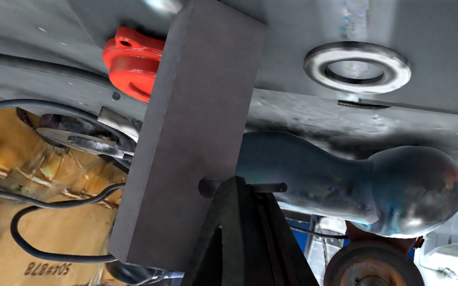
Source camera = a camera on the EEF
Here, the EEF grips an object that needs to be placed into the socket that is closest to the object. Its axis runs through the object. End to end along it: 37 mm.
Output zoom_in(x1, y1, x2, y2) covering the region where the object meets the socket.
zoom_in(180, 120, 280, 220)
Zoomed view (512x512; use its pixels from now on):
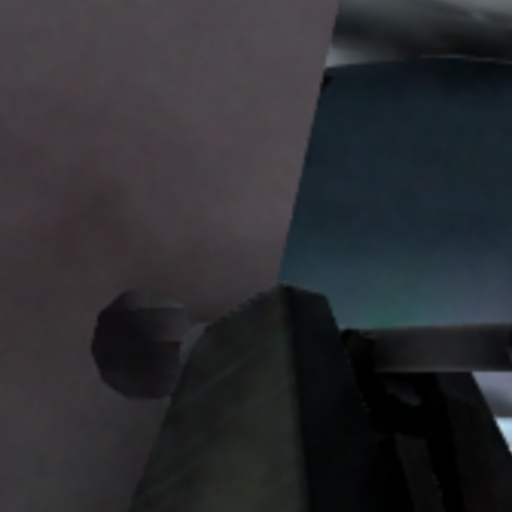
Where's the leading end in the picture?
(205, 353)
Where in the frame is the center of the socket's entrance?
(144, 344)
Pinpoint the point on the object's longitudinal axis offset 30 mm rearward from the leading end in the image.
(455, 348)
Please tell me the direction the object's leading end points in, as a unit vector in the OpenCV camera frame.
[-0.46, 0.11, 0.88]
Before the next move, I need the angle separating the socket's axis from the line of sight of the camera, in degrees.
24.2°
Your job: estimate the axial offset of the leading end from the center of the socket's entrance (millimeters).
1.1 mm
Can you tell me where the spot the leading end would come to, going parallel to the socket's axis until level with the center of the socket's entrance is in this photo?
(198, 353)
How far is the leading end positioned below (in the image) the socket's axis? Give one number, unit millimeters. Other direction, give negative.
0.5
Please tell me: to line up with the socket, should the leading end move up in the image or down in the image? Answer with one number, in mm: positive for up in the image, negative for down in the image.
0.5
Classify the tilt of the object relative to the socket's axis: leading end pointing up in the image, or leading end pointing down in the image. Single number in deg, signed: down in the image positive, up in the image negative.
1.2
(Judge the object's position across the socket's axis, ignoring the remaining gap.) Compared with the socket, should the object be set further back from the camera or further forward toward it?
Further forward
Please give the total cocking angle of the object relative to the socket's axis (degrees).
1.2°
